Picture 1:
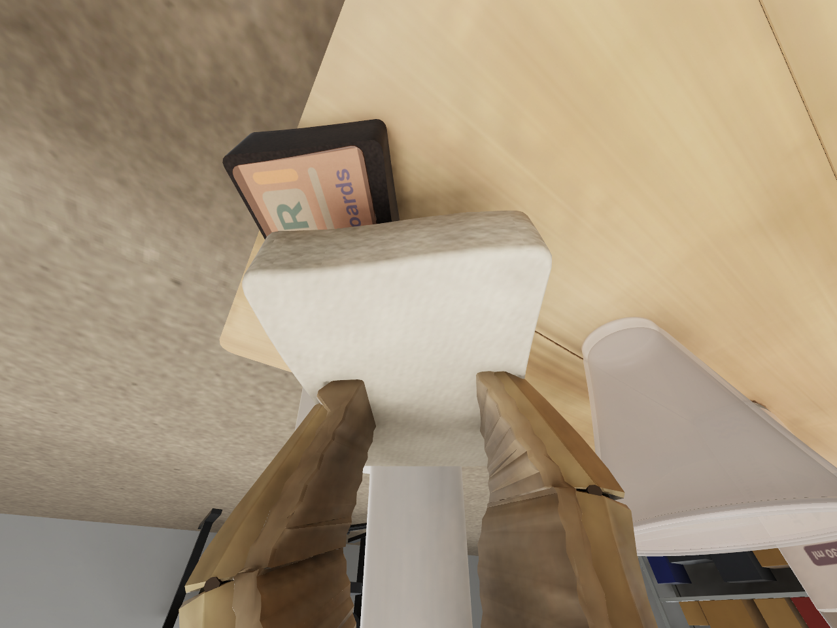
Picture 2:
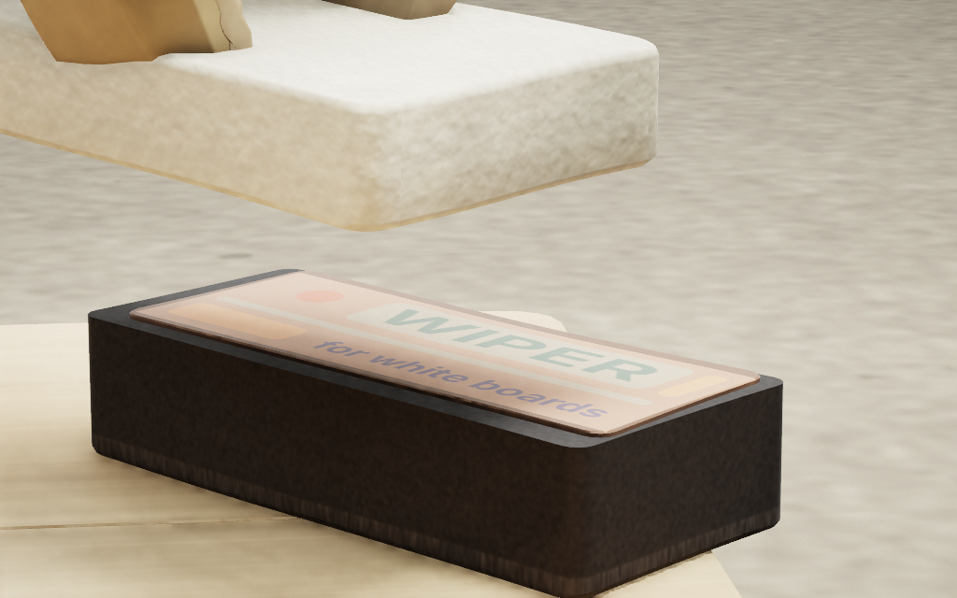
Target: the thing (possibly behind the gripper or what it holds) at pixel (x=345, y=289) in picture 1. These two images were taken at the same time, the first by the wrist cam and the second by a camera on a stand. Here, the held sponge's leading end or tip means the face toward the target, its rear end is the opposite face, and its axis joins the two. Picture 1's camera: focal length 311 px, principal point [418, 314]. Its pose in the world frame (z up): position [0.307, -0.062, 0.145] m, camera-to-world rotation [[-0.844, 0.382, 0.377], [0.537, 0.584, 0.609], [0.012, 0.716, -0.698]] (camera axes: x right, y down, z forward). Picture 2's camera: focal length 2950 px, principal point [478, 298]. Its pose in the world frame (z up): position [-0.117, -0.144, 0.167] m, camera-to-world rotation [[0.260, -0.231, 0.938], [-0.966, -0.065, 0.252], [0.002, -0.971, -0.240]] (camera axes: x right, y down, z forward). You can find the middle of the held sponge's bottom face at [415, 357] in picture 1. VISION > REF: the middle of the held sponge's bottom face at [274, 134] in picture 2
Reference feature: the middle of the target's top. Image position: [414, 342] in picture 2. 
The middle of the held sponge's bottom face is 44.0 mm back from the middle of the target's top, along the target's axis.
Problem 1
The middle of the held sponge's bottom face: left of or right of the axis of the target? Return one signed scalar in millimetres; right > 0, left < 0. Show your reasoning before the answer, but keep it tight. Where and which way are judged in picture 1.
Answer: Leading end at [415, 357], target at [345, 289]
Gap along the axis ≈ 44.0 mm
Pushed straight on, it lands at [414, 284]
Its miss has a component of 68.5 px right
Scale that way ≈ 2.04 px/mm
Offset = 68.5 / 2.04 = 33.6 mm
So: 33.6

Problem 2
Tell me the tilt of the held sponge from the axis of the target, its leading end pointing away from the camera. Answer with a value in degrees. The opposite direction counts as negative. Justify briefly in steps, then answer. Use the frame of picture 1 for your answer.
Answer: Leading end at [415, 357]
20 mm back along its center line: [416, 402]
If it were straight, that would be at [415, 404]
The difference has a component of 1.7 px towards the camera
At about 1.48 px/mm, that's 1.7 / 1.48 = 1.1 mm
Its rear end leans asin(1.1 / 20) = 3° that way, so its leading end points away from the camera
So: 3

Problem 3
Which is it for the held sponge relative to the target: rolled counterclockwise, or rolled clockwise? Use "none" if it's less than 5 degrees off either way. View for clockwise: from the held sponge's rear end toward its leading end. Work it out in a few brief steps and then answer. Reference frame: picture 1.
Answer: Across its leading end, its midline runs from [324, 365] to [509, 349]
Matched to the target, that would run from [323, 364] to [509, 351]
So it's rolled about 2° counterclockwise
So: none

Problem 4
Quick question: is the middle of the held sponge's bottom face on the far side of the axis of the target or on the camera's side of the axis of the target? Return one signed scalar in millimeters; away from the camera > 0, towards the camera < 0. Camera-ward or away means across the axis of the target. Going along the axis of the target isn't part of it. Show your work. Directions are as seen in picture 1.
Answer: Picture 1: leading end at [415, 357], target at [345, 289]
Picture 2: leading end at [274, 134], target at [414, 342]
Let g be the gap along the axis, d the offset away from picture 1's camera, and s the offset to the right in picture 1
s ≈ 33.5 mm
In picture 1 it looks 19.7 mm out along the axis: 0.68 g + 0.73 d - 0.11 s = 19.7
In picture 2 it looks 36.2 mm out along the axis: 0.97 g + 0.22 d - 0.13 s = 36.2
Solving: g = 43.8 mm, d = -8.8 mm
So: -8.8

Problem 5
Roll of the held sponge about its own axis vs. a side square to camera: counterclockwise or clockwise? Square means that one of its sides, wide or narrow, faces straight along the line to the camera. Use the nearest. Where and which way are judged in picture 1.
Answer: Counterclockwise

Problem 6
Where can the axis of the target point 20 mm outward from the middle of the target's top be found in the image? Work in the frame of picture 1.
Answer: [338, 318]

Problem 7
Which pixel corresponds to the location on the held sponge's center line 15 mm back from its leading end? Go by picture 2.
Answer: [275, 49]

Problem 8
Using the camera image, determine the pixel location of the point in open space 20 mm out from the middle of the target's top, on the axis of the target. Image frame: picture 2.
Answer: [414, 237]

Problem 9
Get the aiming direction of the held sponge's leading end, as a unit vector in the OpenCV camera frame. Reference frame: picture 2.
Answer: [-0.03, 0.96, 0.29]

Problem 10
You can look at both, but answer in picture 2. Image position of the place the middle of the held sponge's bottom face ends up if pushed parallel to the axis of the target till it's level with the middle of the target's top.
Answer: [278, 378]
